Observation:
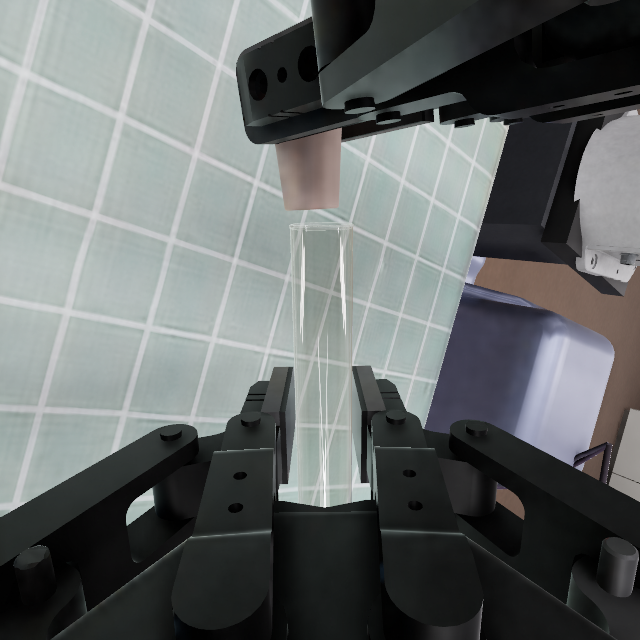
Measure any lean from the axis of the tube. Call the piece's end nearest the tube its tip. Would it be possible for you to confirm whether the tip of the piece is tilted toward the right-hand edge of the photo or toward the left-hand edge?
It is tilted toward the right-hand edge.
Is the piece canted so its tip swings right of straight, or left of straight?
Right
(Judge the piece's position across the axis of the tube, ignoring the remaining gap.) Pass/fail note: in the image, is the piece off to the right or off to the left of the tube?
Off to the left
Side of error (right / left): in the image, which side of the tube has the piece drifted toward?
Left
